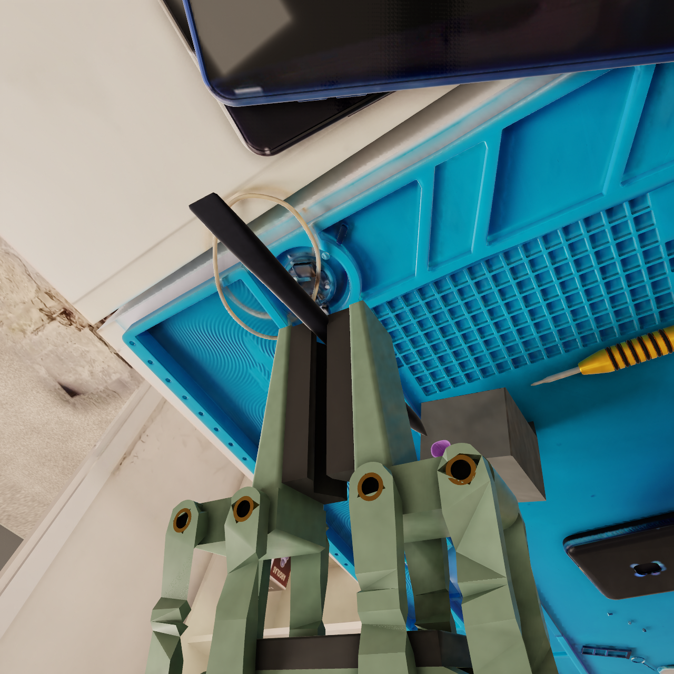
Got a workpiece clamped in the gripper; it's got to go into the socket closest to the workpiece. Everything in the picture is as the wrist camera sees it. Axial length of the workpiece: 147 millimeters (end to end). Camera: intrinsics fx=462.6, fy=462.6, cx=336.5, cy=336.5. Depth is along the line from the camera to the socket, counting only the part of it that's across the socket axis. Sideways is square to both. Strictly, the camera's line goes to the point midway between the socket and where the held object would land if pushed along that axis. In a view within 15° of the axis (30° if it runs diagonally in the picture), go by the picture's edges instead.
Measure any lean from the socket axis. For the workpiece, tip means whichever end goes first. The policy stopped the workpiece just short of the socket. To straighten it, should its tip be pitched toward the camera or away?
Its tip should be pitched toward the camera.
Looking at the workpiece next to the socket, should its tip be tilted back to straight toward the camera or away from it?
Its tip should be tilted back toward the camera.
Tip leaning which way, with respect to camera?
Away from the camera.
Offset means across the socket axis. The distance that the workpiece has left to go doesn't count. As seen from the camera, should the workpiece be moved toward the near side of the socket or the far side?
near
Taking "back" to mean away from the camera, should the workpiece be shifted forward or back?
forward
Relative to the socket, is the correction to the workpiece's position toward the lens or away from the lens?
Toward the lens
